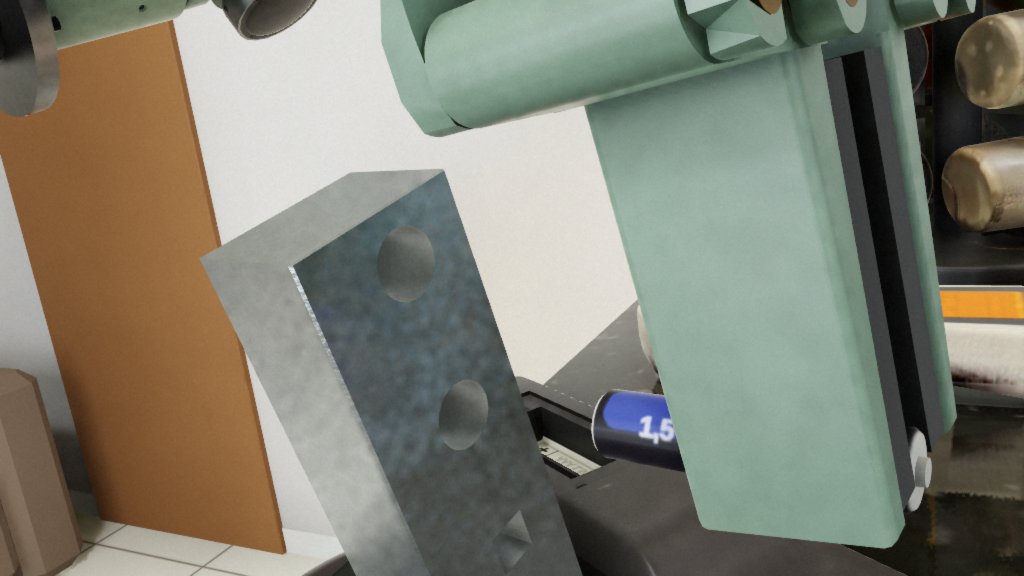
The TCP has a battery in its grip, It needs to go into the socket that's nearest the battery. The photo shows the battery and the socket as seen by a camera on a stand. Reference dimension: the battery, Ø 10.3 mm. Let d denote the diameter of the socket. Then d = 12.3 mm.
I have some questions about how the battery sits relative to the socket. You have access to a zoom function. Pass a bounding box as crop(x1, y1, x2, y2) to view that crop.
crop(360, 180, 720, 540)
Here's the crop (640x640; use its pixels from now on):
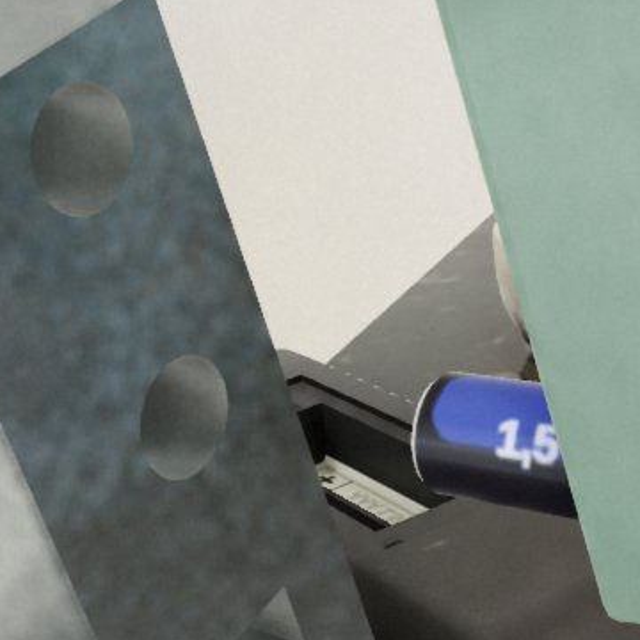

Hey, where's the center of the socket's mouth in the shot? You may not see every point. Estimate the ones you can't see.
[185, 417]

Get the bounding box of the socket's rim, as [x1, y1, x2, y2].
[140, 354, 227, 479]

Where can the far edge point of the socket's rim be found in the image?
[225, 425]

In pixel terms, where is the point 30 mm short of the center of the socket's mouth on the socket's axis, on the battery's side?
[437, 474]

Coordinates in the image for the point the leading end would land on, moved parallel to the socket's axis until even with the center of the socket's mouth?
[182, 378]

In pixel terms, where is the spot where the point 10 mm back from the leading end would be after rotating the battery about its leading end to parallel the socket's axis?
[540, 452]

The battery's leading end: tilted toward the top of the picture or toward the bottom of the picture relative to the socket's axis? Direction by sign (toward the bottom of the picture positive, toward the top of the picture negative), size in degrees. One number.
2

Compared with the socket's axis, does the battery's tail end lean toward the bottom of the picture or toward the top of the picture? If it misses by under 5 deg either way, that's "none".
none

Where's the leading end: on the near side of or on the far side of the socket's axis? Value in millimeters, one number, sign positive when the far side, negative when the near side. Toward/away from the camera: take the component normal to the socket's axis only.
-1.6

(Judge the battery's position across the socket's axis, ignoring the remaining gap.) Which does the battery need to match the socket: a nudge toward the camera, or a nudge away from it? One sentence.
It needs a nudge away from the camera.

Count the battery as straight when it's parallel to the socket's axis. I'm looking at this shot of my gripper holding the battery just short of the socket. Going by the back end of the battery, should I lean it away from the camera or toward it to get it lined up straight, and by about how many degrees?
Toward the camera, 3°

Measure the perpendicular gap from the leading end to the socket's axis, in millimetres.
3.9 mm
